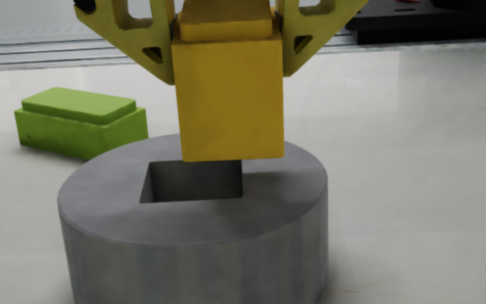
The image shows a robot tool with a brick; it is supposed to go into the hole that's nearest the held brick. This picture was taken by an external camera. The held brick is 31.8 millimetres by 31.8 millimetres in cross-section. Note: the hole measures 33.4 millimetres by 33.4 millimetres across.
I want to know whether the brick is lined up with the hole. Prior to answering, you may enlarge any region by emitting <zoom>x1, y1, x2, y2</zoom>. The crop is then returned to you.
<zoom>100, 0, 390, 290</zoom>
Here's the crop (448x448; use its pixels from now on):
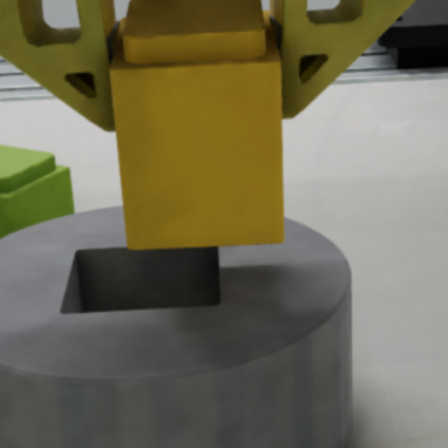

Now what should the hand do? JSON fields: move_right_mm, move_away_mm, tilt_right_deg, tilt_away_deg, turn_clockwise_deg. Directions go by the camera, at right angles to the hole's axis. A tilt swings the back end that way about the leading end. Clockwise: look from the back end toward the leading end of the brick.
{"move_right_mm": -14.5, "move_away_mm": 2.9, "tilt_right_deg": 0, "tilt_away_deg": 6, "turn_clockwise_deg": -1}

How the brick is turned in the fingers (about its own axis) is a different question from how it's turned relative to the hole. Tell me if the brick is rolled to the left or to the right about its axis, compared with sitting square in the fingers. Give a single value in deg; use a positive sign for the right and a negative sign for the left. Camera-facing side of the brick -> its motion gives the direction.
-1

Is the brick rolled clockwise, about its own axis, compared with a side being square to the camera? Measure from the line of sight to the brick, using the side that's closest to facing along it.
yes
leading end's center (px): [205, 211]
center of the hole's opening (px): [143, 275]
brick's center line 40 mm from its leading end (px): [195, 29]
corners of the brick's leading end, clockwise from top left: [135, 181], [276, 175], [284, 243], [126, 251]
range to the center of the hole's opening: 24.5 cm
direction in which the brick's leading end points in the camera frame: [0.05, 0.88, 0.48]
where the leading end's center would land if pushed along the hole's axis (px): [209, 276]
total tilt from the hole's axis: 6 degrees
